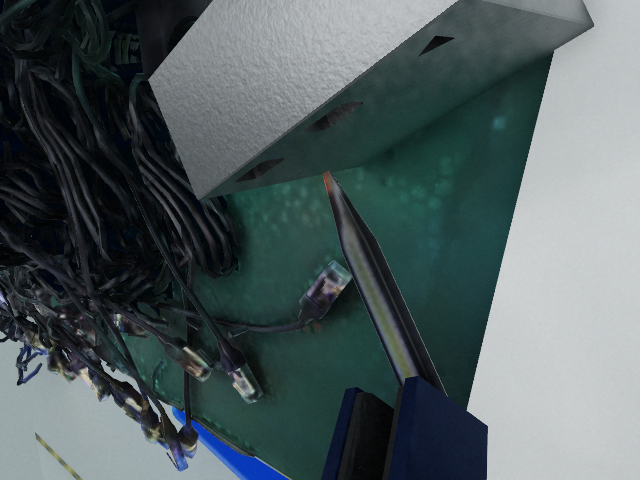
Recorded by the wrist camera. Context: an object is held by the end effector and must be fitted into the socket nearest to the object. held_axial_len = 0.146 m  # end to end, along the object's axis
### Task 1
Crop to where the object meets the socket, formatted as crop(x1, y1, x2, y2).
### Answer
crop(170, 10, 440, 280)
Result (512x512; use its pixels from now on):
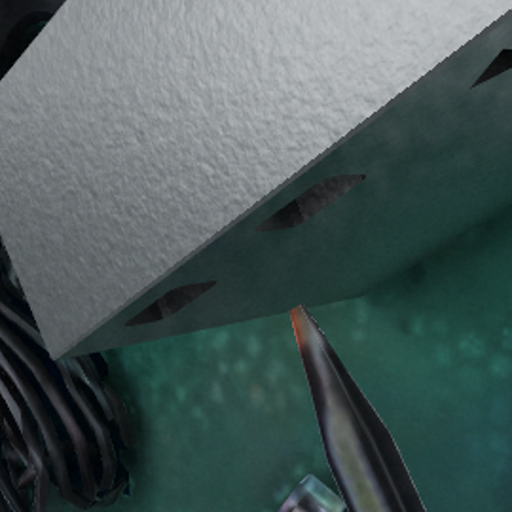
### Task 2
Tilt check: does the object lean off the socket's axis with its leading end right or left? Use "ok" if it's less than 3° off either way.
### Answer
ok
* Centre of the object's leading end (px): [296, 307]
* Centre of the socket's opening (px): [309, 203]
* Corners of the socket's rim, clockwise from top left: [247, 233], [325, 176], [373, 173], [295, 227]
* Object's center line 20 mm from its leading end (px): [357, 444]
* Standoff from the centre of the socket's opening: 1.26 cm
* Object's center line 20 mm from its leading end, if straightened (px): [355, 445]
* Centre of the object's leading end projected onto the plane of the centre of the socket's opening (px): [259, 221]
